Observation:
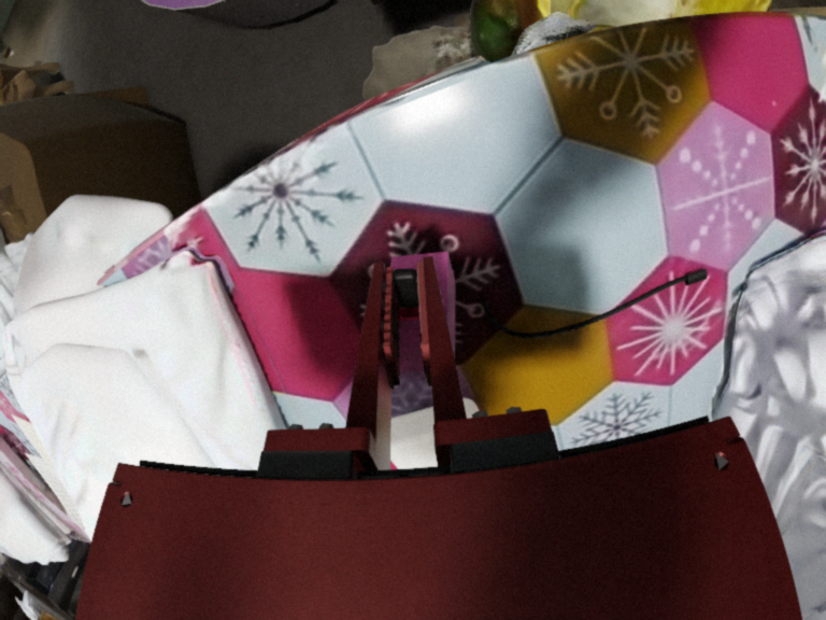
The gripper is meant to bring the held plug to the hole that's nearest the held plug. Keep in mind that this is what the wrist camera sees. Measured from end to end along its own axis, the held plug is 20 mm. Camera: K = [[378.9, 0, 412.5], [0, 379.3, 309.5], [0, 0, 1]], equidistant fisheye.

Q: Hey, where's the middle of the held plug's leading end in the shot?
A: (410, 304)
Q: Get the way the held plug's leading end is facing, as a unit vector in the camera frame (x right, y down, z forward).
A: [0.12, 0.63, 0.77]
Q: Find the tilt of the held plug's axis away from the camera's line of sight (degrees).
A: 40.9°
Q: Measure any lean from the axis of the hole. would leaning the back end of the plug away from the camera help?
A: no
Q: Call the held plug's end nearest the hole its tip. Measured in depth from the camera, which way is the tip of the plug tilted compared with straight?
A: Toward the camera
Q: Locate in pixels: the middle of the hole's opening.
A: (416, 306)
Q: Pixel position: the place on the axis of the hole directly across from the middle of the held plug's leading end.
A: (414, 303)
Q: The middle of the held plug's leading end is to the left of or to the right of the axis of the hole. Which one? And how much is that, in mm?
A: left, 1.9 mm
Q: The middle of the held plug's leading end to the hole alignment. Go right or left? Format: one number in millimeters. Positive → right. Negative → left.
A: +1.9
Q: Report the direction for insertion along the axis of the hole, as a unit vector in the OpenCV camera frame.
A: [0.22, 0.56, 0.80]
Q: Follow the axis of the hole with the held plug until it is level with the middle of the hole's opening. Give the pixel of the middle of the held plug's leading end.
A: (411, 307)
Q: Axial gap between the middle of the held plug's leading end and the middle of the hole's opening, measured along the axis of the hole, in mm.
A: 2.2 mm
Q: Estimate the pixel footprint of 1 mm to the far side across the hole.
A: 1.9
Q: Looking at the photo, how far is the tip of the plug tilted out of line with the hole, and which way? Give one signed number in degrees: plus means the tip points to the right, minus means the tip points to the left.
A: -7.0°
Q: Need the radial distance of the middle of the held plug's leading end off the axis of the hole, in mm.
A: 2.0 mm
